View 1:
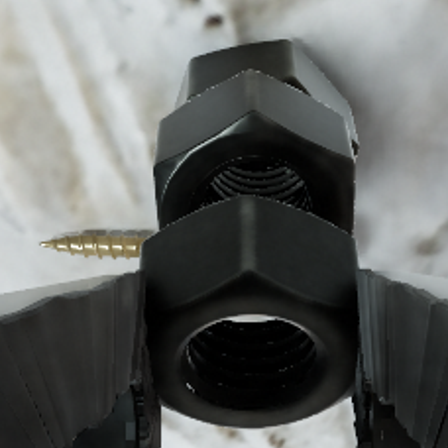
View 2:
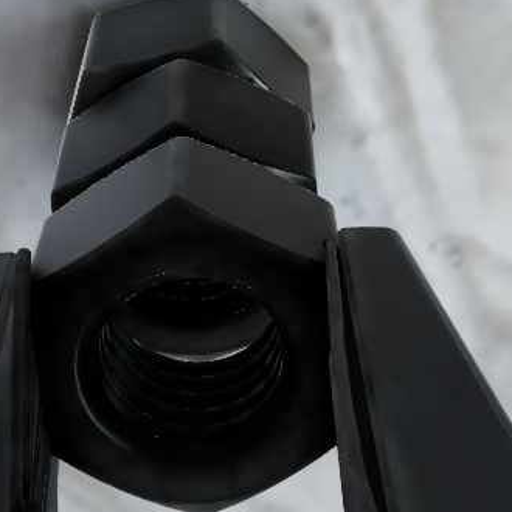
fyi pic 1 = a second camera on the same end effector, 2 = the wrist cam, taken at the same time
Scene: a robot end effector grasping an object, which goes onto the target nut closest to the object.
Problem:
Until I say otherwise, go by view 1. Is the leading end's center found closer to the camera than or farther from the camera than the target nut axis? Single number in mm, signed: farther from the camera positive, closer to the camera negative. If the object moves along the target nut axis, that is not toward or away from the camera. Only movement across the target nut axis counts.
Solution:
3
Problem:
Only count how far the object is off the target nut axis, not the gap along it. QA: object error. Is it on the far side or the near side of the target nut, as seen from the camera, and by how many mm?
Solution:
Far side, 3 mm
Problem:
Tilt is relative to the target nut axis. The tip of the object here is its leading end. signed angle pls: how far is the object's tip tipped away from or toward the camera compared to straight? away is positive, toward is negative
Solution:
-10°
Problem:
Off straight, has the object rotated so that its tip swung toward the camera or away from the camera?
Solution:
Toward the camera
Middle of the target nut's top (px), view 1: (256, 219)
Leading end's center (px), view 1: (250, 275)
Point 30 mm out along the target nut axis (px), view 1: (267, 419)
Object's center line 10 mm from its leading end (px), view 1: (251, 350)
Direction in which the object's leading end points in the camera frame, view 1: [-0.06, -0.76, 0.64]
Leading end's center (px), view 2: (194, 280)
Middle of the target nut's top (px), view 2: (188, 256)
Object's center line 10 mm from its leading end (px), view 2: (190, 354)
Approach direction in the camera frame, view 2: [0.03, -0.45, 0.89]
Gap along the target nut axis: 6 mm
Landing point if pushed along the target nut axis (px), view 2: (196, 228)
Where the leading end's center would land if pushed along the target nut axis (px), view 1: (249, 240)
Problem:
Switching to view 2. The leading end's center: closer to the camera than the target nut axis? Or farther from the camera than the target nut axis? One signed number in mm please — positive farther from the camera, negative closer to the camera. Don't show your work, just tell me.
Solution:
-3
